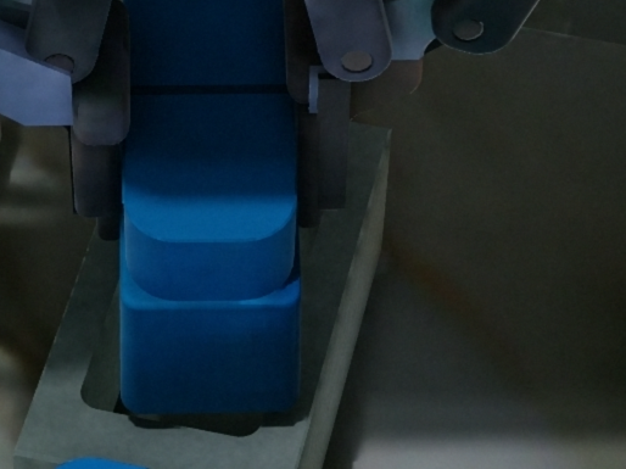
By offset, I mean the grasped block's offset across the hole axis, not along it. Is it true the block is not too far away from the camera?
Yes
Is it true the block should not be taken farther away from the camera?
No
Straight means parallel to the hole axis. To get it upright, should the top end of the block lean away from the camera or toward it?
away
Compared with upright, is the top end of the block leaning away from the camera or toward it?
toward
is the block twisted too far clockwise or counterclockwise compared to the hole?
counterclockwise
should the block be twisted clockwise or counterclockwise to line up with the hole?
clockwise
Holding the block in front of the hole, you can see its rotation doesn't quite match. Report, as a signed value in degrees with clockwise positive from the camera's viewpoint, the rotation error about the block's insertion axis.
-15 degrees
